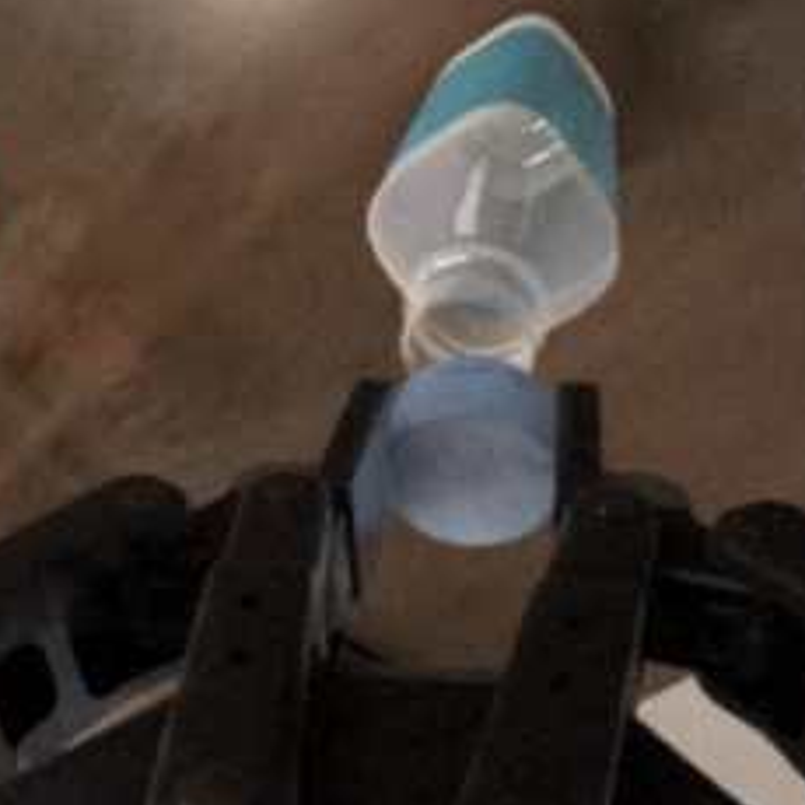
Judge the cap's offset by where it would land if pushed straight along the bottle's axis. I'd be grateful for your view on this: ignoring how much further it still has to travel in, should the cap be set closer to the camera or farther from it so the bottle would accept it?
farther
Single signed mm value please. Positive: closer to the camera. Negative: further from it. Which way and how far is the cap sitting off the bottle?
1
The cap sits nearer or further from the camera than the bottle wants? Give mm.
Nearer, 1 mm.
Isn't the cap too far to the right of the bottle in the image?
Yes
